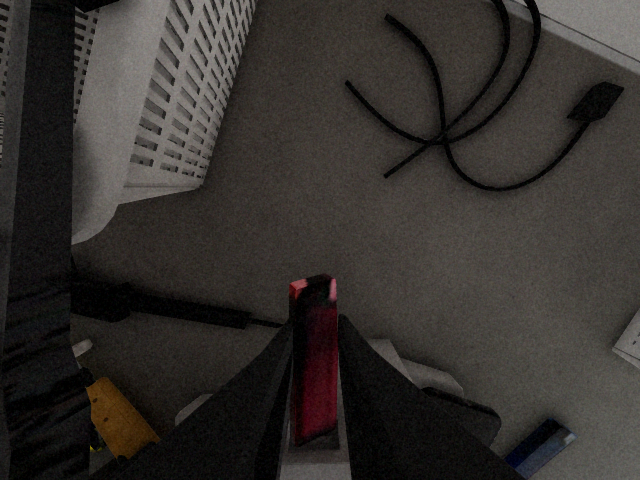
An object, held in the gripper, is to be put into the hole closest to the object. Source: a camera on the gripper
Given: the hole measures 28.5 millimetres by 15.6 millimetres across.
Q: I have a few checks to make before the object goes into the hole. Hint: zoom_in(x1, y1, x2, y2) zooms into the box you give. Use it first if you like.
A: zoom_in(190, 220, 450, 480)
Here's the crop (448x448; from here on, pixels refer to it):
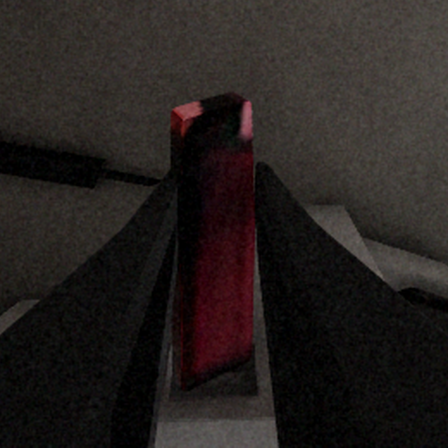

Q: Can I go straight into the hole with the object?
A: Not yet. Turn the object 25 deg clockwise, as seen from its tail end. Then guide it straight in.

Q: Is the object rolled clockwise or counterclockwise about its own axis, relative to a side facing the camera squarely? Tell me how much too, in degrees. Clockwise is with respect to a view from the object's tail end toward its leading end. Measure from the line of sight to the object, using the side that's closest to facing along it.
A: 22 deg counterclockwise

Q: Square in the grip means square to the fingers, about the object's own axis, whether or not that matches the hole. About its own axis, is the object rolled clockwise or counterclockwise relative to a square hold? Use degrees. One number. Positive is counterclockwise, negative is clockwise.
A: 24

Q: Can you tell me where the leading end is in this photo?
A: [212, 362]

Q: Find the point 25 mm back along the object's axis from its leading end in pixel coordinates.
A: [210, 289]

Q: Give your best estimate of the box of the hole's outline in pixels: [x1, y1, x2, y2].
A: [162, 343, 261, 397]

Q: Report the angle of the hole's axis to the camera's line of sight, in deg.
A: 39

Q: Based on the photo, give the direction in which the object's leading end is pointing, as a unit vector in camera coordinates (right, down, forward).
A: [0.01, 0.99, 0.14]

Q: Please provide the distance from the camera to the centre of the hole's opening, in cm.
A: 15.3 cm

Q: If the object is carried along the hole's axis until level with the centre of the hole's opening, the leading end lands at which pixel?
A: [212, 375]

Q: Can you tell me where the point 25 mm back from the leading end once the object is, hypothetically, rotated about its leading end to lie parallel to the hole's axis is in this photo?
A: [210, 288]
